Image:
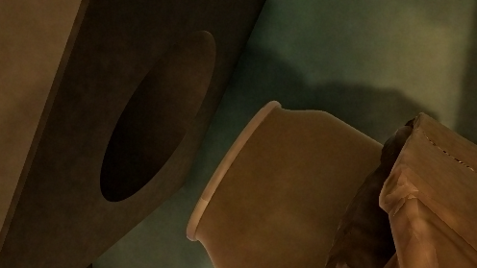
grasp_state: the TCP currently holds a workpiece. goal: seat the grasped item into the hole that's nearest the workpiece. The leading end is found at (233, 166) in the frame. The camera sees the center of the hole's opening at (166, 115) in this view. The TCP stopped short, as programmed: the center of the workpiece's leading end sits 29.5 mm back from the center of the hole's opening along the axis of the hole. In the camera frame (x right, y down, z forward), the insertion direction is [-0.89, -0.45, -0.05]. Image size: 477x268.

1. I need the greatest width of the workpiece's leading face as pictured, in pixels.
163

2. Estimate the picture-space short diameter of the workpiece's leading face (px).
22

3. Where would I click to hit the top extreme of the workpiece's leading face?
(274, 101)

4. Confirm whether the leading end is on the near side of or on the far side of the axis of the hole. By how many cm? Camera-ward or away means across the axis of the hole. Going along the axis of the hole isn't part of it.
0.3 cm to the near side

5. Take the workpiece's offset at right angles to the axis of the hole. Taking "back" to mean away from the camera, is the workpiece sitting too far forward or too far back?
too far forward

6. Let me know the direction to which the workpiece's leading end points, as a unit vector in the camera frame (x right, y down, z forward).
[-0.86, -0.51, -0.03]

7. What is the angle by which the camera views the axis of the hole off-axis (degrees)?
72

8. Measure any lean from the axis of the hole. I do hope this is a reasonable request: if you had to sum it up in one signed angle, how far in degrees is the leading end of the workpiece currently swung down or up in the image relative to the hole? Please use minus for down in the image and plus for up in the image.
+4°

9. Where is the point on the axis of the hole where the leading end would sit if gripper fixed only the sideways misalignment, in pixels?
(242, 152)

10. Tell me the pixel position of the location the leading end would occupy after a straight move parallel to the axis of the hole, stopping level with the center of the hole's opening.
(155, 128)

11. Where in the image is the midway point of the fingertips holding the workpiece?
(377, 221)

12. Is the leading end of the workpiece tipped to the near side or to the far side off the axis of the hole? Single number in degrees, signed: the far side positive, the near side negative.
1

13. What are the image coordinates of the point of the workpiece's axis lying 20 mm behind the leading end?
(282, 195)

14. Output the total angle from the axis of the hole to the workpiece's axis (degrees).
4
